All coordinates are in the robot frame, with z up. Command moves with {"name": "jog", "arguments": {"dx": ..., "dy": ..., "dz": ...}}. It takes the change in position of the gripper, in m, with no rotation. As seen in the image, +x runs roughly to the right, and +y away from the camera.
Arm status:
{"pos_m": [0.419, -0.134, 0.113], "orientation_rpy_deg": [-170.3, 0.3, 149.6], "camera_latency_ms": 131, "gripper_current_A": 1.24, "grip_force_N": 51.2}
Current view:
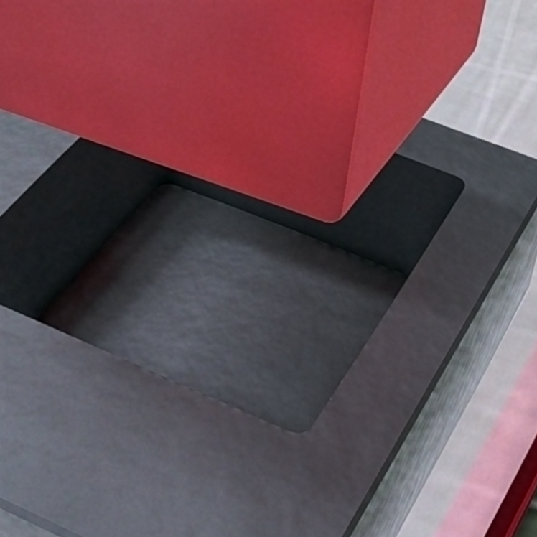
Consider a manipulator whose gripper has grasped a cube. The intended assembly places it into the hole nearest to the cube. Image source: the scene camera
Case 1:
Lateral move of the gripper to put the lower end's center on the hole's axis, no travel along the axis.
{"name": "jog", "arguments": {"dx": -0.004, "dy": -0.006, "dz": 0.000}}
